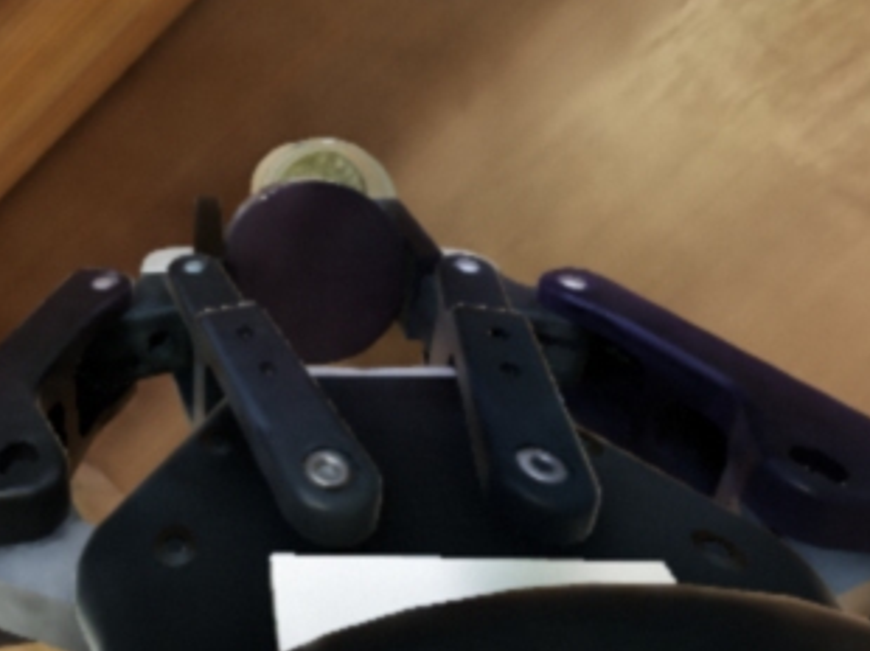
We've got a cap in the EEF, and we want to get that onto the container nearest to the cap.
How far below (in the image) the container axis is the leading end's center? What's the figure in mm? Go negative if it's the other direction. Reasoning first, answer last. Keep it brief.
Leading end at (305, 263), container at (329, 208)
Gap along the axis ≈ 24.4 mm
Pushed straight on, it lands at (296, 248)
Its miss has a component of 40.8 px toward the bottom of the picture
Scale that way ≈ 3.41 px/mm
Offset = 40.8 / 3.41 = 12.0 mm
=> 12.0
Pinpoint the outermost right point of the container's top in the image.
(397, 208)
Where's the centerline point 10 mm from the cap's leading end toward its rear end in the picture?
(313, 272)
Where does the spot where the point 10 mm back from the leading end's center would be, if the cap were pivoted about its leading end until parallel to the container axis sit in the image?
(309, 271)
